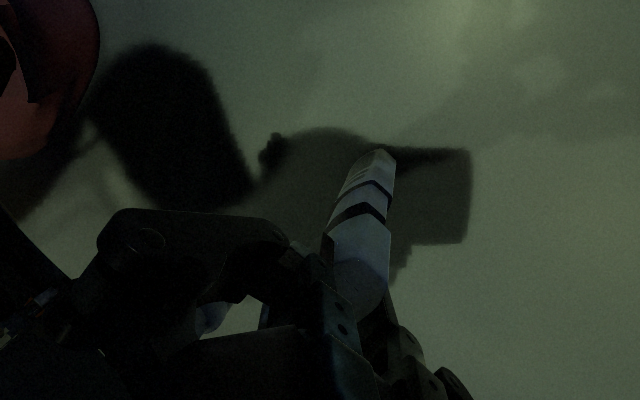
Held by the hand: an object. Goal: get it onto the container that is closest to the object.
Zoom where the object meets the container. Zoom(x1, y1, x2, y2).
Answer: zoom(270, 180, 430, 340)
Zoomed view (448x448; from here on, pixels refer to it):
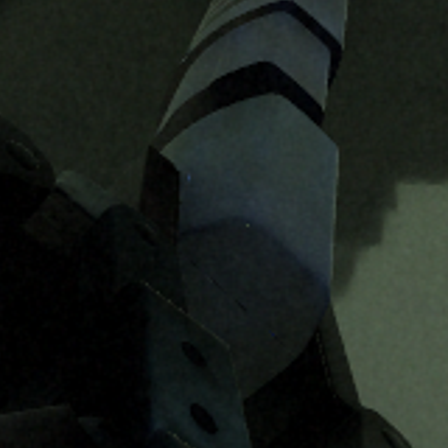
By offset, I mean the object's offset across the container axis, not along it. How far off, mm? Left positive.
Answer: -2.3 mm
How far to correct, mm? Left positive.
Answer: 2.3 mm
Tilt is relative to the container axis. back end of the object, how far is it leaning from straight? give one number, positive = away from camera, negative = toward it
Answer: -2°
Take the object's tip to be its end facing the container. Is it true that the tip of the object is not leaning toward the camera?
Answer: Yes
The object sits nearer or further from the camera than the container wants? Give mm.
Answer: Further, 5.3 mm.
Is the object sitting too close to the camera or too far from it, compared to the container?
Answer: Too far
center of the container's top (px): (227, 148)
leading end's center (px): (227, 191)
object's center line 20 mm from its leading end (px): (210, 249)
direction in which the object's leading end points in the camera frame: [0.23, -0.37, 0.90]
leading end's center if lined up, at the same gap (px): (222, 165)
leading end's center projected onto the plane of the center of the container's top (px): (232, 174)
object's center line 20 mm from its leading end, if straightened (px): (209, 252)
